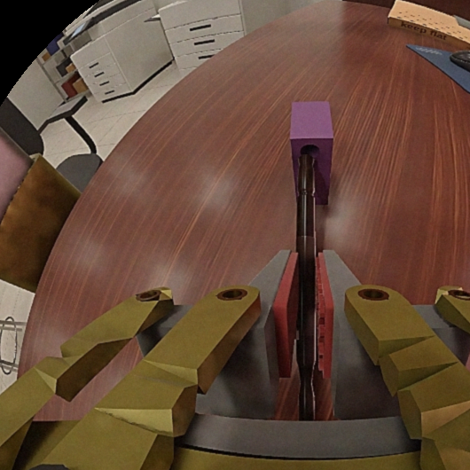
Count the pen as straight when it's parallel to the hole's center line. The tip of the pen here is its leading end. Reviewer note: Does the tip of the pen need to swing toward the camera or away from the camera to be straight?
The tip needs to swing 13° away from the camera.
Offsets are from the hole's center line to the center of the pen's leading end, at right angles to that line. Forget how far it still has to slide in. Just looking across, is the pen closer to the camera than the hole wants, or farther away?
farther away
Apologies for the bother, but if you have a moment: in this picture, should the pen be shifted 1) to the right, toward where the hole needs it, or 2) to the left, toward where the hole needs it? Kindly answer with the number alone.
1
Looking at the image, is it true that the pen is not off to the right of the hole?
Yes
